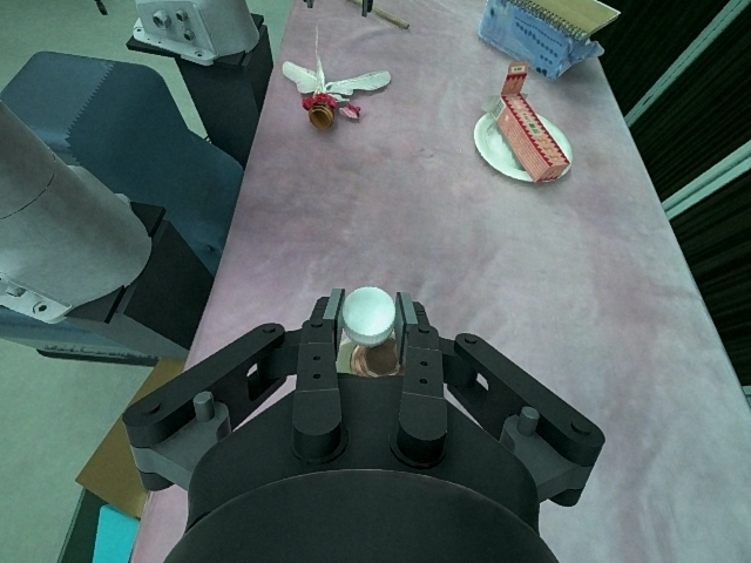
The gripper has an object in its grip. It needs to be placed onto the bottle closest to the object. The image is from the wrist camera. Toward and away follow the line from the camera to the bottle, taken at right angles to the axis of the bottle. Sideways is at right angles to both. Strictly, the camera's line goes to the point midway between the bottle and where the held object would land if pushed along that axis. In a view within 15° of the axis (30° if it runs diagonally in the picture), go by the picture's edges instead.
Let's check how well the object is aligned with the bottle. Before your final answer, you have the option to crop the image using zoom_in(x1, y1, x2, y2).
zoom_in(280, 240, 450, 410)
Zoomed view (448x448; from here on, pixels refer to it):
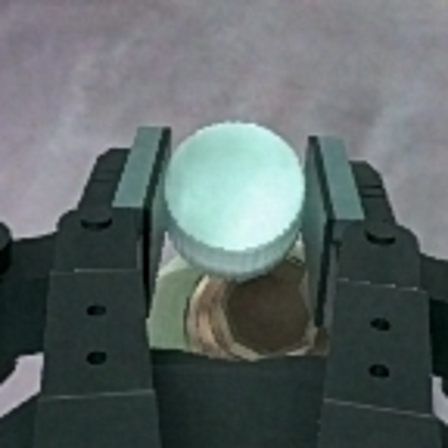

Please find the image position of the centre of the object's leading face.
[233, 214]

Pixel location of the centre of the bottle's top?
[273, 304]

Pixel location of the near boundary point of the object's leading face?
[207, 276]

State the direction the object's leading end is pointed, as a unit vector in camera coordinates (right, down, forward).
[-0.03, 0.49, 0.87]

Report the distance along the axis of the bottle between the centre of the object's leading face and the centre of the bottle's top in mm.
Can't tell exactly when looking along the axis: about 12 to 33 mm. A look from the side would settle it.

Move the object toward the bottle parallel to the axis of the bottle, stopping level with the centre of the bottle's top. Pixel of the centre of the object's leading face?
[227, 236]

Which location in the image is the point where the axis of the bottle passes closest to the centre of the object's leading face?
[282, 287]

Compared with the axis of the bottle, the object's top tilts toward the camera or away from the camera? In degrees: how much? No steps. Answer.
2.1 deg away

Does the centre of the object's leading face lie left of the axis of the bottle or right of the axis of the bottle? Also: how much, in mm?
15.0 mm left

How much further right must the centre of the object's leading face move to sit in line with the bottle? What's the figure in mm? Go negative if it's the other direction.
+15.0

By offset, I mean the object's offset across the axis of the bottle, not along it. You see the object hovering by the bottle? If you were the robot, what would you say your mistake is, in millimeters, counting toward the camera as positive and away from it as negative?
-10.6 mm

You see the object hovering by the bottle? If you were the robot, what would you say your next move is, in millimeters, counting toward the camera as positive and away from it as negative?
+10.6 mm
